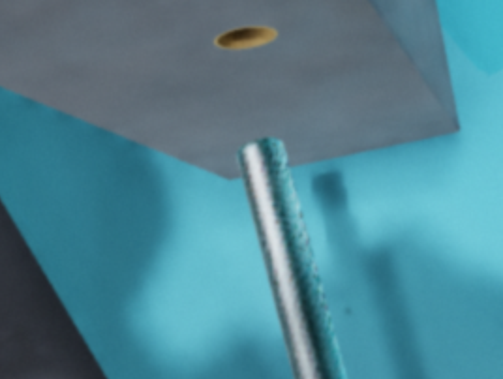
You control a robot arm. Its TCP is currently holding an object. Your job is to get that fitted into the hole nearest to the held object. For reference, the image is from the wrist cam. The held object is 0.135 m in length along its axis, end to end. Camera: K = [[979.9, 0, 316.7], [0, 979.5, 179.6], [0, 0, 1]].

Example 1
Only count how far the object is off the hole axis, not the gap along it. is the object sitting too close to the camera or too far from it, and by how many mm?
too far from the camera, 3.4 mm

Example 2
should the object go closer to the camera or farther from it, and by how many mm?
closer to the camera, 3.4 mm

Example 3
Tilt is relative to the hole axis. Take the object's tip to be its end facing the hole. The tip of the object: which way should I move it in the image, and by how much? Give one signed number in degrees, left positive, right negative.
-6°

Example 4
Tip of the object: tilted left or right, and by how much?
Left by 6°
